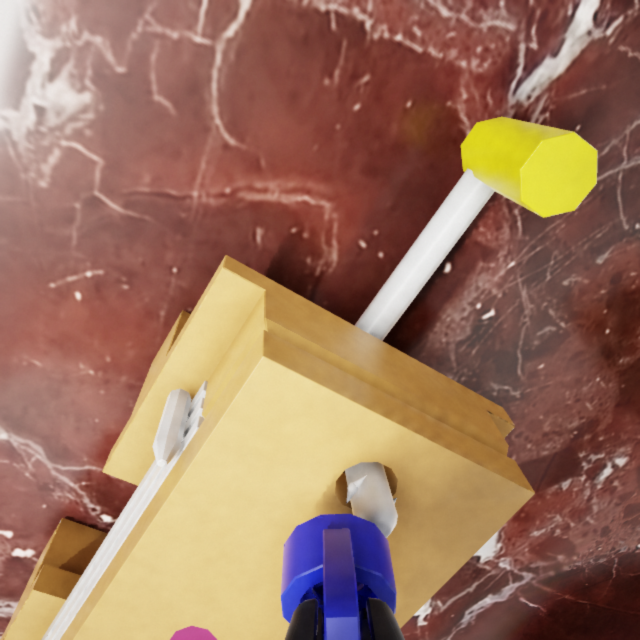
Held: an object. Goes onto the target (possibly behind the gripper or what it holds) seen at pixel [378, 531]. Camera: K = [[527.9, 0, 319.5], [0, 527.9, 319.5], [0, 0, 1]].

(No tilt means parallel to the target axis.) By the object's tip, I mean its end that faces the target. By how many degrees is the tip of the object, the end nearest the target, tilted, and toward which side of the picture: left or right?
4° to the right
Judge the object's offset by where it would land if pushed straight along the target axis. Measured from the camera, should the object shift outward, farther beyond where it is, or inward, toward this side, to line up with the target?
Inward
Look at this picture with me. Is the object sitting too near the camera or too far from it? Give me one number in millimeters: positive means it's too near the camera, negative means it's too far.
-1 mm
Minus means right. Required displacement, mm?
-9 mm
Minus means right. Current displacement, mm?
9 mm
